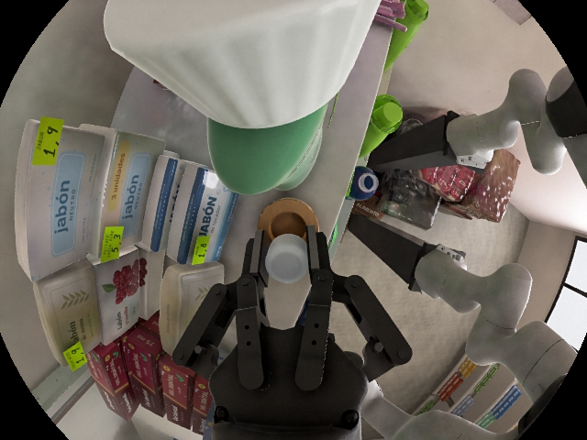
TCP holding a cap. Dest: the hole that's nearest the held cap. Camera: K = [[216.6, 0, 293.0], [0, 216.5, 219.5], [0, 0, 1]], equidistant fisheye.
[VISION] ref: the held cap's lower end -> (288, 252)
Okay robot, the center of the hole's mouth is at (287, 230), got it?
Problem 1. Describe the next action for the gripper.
Swing the cap's back end 3° to the right and 6° toward the top of the picture, pivoting on its leading end. Shift the cap 1 mm to the left and 14 mm toward the top of the picture. Then push it straight in.
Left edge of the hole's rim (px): (268, 230)
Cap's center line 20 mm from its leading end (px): (286, 264)
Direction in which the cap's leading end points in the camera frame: [0.06, -0.26, 0.96]
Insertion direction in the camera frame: [0.02, -0.16, 0.99]
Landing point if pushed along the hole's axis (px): (289, 246)
